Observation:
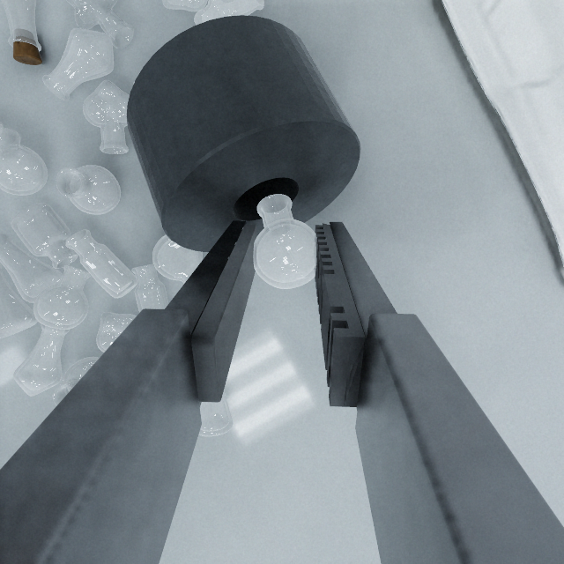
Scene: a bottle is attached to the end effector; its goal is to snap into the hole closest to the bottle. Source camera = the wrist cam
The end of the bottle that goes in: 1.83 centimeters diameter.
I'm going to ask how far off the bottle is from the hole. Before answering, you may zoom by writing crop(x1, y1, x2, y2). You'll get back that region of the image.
crop(170, 110, 340, 280)
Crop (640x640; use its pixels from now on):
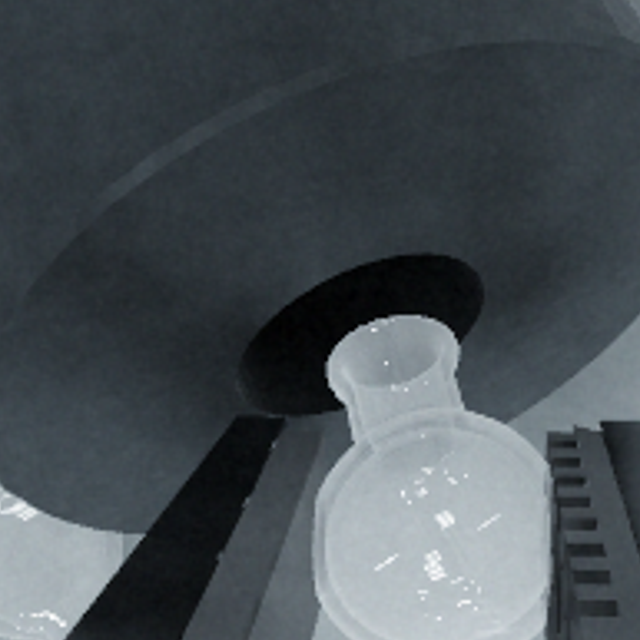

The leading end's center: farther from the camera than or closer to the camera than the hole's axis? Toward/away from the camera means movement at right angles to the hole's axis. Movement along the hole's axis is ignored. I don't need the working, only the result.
Closer

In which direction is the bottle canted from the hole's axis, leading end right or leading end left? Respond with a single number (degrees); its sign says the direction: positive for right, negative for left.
+8.6

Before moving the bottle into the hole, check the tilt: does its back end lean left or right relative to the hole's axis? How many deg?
Left, 8.6°

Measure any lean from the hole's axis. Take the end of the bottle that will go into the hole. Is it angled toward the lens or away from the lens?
Away from the lens

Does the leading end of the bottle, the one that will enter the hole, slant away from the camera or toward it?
away
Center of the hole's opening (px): [363, 340]
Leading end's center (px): [390, 353]
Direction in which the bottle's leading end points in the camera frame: [-0.23, -0.91, 0.35]
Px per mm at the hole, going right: 13.3
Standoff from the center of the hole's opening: 2.7 mm
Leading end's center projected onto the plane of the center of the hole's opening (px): [376, 323]
